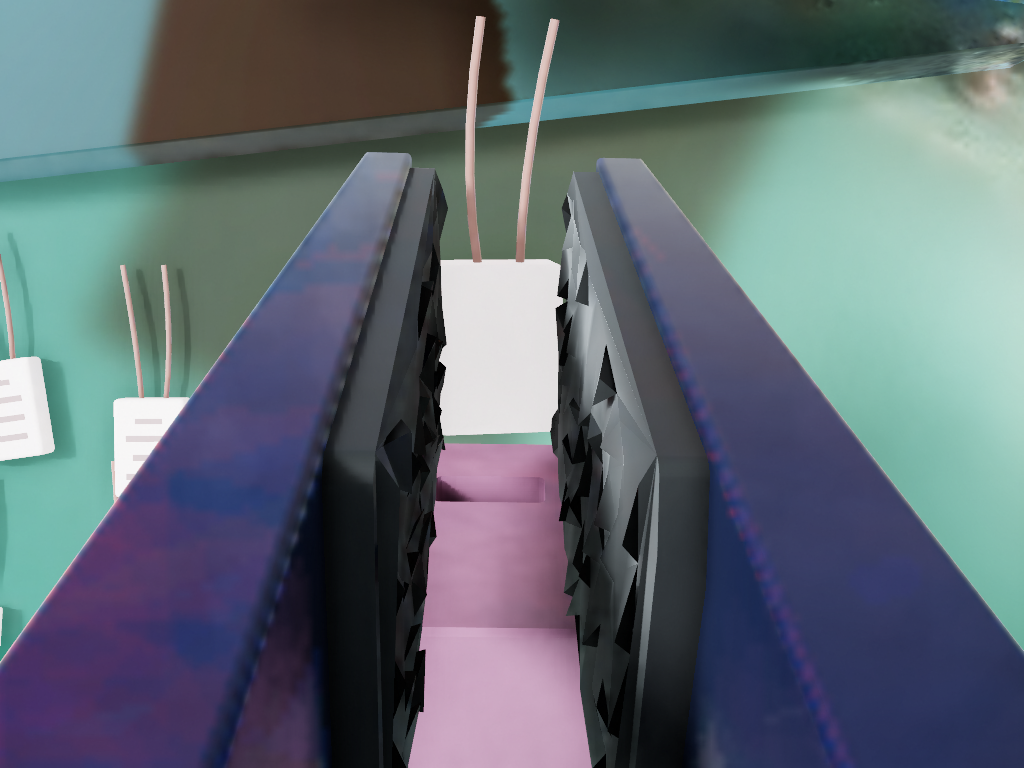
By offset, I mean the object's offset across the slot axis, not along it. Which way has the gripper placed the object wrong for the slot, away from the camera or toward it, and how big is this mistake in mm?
Toward the camera, 13 mm.
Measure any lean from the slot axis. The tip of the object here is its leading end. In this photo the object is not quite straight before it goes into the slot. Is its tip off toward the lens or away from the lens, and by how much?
Toward the lens, 11°
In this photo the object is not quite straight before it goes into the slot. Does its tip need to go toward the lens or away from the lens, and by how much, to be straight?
Away from the lens, 11°
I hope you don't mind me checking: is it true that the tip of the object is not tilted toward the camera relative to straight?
No
